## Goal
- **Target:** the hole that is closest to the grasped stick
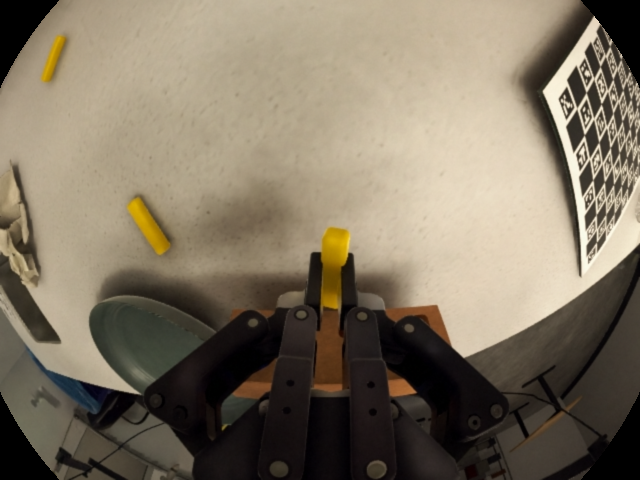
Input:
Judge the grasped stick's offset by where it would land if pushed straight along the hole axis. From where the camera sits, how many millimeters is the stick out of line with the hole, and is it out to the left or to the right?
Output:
13.0 mm, to the left
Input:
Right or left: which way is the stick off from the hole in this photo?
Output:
It's off to the left.
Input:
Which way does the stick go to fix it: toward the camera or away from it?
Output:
Toward the camera, 5.5 mm.
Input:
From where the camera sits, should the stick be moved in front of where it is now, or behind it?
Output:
in front
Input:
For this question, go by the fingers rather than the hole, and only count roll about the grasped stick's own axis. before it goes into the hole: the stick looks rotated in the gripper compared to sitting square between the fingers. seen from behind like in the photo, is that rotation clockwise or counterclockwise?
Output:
clockwise
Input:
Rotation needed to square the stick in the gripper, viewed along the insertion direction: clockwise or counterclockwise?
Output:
Counterclockwise
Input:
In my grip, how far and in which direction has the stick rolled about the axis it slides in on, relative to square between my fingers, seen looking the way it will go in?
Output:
13.8° clockwise
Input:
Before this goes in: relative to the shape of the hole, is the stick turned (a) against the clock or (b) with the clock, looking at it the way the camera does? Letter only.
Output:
b
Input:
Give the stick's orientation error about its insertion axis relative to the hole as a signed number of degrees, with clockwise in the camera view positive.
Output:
17.0°
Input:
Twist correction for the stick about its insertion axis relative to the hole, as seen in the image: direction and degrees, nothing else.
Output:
counterclockwise 17.0°
